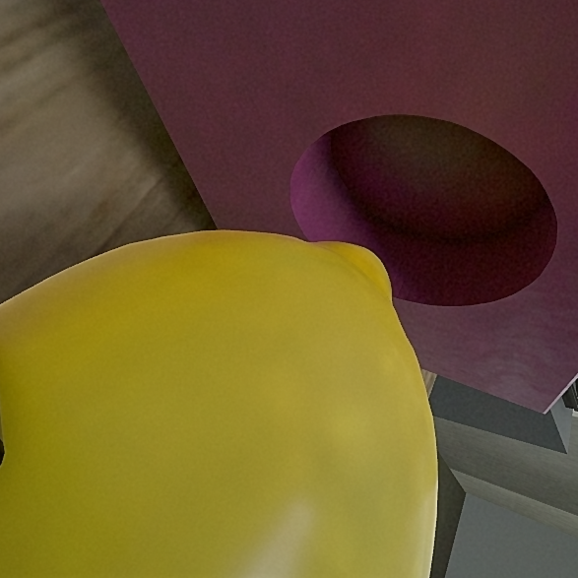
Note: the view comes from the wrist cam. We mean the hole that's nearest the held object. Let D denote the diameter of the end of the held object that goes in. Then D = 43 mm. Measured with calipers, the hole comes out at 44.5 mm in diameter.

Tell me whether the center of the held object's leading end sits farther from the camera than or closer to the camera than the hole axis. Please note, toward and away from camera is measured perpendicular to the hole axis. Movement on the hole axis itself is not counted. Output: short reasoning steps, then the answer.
Leading end at (369, 256), hole at (399, 229)
Gap along the axis ≈ 10.6 mm
Pushed straight in, it lands at (391, 212)
Its miss has a component of 13.3 px closer to the camera
Scale that way ≈ 3.96 px/mm
Offset = 13.3 / 3.96 = 3.4 mm
Answer: Closer
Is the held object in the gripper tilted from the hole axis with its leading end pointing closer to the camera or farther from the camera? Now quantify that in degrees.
Closer, 4°
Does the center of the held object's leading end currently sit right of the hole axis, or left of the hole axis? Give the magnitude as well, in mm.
Left, 2.5 mm
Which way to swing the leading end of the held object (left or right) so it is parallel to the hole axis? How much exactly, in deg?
Left, 13°
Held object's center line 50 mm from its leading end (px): (118, 541)
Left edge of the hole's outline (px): (289, 184)
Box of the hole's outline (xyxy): [290, 114, 557, 306]
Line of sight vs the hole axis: 48°
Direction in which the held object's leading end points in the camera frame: [0.67, -0.66, 0.33]
